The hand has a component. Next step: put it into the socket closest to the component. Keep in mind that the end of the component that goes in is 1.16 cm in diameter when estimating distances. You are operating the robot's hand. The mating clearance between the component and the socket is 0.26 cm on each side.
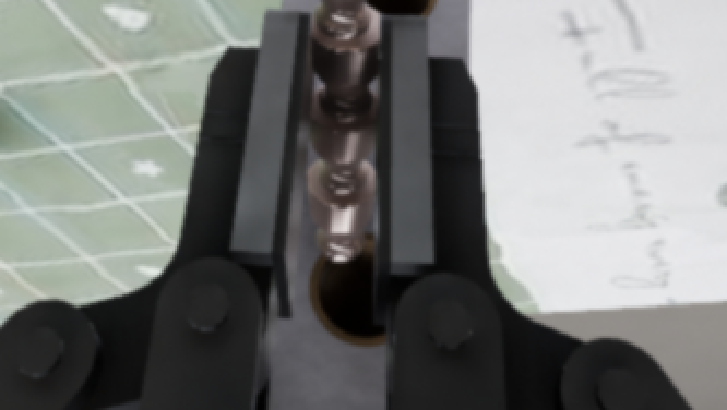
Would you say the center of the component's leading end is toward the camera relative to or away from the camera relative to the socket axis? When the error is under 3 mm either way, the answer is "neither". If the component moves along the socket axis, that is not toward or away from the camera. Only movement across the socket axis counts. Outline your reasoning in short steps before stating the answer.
Leading end at [340, 244], socket at [365, 287]
Gap along the axis ≈ 8.6 mm
Pushed straight in, it lands at [341, 264]
Its miss has a component of 23.0 px away from the camera
Scale that way ≈ 5.67 px/mm
Offset = 23.0 / 5.67 = 4.1 mm
Answer: Away
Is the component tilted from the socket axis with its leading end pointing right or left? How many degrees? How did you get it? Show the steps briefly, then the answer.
Leading end at [340, 244]
30 mm back along its center line: [343, 113]
If it were straight, that would be at [336, 159]
The difference has a component of 7.9 px right
At about 6.54 px/mm, that's 7.9 / 6.54 = 1.2 mm
Its tail end leans asin(1.2 / 30) = 2° that way, so its leading end points left
Answer: Left, 2°
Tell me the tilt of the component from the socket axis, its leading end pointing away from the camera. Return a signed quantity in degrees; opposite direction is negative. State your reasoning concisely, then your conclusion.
If it were straight, the component would be seen about 23° from end-on
It's seen about 40° from end-on
Its tail end leans 40 - 23 = 17° away from the camera, so its leading end points toward the camera
Answer: -17
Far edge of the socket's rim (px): [364, 240]
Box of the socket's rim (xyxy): [317, 240, 414, 337]
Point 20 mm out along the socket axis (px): [365, 238]
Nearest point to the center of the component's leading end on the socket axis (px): [365, 267]
